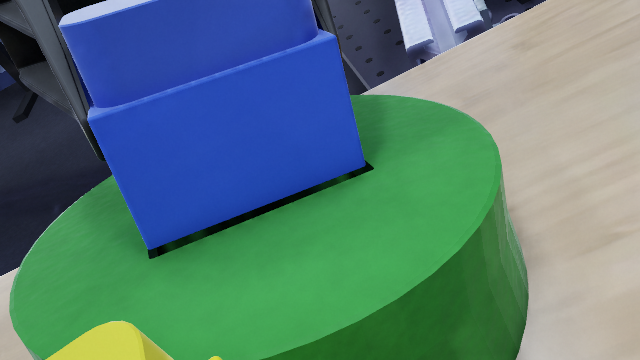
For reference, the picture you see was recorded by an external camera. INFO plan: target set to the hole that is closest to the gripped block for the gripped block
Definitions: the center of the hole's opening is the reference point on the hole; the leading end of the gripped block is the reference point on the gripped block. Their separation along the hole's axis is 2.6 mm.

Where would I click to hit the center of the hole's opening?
(252, 189)
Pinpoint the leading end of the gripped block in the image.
(249, 184)
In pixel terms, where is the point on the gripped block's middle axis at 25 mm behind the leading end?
(222, 107)
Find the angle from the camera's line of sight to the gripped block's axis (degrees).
64
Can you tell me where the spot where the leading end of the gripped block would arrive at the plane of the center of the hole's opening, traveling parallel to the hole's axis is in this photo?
(251, 192)
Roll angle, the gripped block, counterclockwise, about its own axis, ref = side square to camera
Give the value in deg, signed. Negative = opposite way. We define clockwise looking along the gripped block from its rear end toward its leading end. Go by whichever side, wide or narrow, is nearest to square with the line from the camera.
+5
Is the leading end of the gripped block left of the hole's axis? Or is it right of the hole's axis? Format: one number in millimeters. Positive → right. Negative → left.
-1
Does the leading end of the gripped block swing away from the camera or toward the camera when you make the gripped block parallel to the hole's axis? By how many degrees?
1° toward
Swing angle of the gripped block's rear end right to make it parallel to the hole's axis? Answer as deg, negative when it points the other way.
-1
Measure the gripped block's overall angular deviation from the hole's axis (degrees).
1
